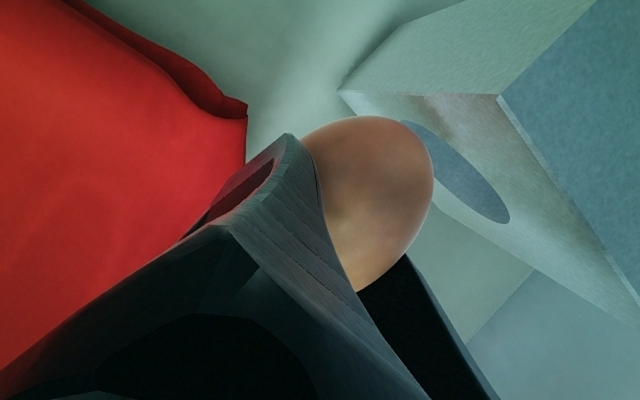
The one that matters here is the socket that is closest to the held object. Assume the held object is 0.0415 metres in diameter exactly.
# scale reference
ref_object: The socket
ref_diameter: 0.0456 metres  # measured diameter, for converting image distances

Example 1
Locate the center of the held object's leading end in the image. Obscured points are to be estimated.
(415, 135)
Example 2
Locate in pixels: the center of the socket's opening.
(450, 172)
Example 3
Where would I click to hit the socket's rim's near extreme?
(468, 162)
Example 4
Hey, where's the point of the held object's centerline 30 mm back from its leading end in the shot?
(331, 213)
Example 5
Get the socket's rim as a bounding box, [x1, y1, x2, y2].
[398, 120, 509, 223]
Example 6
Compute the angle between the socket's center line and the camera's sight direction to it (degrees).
77°
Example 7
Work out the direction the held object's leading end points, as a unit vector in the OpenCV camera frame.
[0.73, -0.68, -0.07]
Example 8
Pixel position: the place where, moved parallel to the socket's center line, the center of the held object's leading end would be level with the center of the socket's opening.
(428, 123)
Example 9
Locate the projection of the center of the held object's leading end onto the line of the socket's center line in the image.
(439, 182)
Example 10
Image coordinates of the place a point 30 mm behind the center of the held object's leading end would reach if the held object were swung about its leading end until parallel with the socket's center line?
(333, 216)
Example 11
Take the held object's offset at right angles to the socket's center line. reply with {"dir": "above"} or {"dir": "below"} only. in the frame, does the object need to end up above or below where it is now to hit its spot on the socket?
{"dir": "below"}
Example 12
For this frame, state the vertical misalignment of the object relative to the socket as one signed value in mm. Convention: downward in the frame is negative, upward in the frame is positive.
+14.3 mm
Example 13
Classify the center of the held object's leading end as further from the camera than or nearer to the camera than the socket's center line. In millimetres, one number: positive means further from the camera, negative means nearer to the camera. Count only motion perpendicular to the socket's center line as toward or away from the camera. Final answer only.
-22.8
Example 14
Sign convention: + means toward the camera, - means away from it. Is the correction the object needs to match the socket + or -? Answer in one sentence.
The correction is -.
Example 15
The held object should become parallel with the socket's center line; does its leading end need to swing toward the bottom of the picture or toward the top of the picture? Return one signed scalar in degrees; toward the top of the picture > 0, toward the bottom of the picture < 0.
1
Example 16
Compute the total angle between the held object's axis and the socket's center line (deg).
2°
